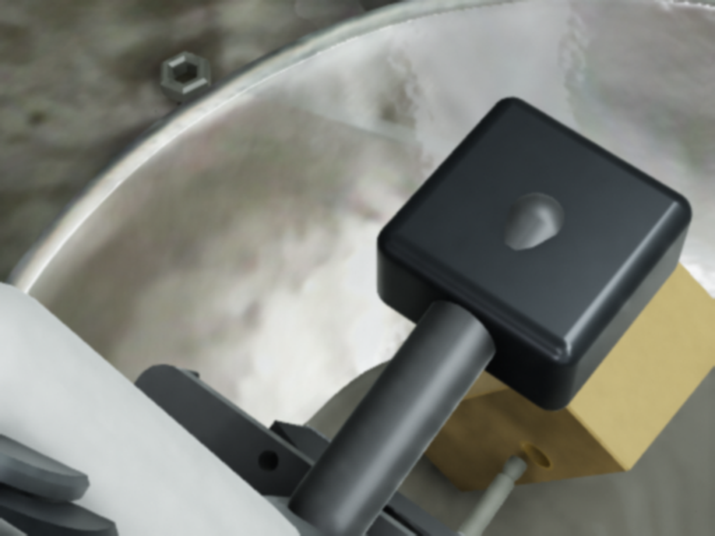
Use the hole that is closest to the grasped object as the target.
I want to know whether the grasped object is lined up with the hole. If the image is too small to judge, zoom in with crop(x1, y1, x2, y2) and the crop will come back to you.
crop(460, 386, 610, 536)
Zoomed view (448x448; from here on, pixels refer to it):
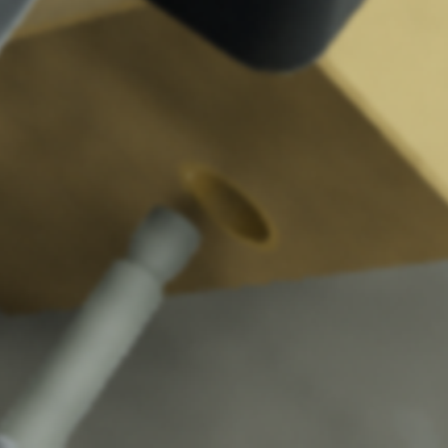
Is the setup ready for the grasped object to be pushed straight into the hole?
Not yet. Swing the grasped object's tail end 5° left, pivoting on its leading end. Shift the grasped object 2.3 mm right and 5.5 mm closer to the camera. Then guide it straight in.
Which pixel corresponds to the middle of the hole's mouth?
[228, 206]
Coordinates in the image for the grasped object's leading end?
[176, 224]
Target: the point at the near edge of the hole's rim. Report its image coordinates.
[240, 192]
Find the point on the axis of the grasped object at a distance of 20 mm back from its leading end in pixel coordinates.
[46, 413]
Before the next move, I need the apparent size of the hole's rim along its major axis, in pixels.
101 px
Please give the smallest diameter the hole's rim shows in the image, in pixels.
36 px
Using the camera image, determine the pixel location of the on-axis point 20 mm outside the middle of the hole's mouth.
[80, 383]
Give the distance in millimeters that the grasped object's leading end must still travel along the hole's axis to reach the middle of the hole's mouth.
2.1 mm
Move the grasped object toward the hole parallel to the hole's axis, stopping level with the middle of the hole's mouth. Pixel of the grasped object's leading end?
[191, 205]
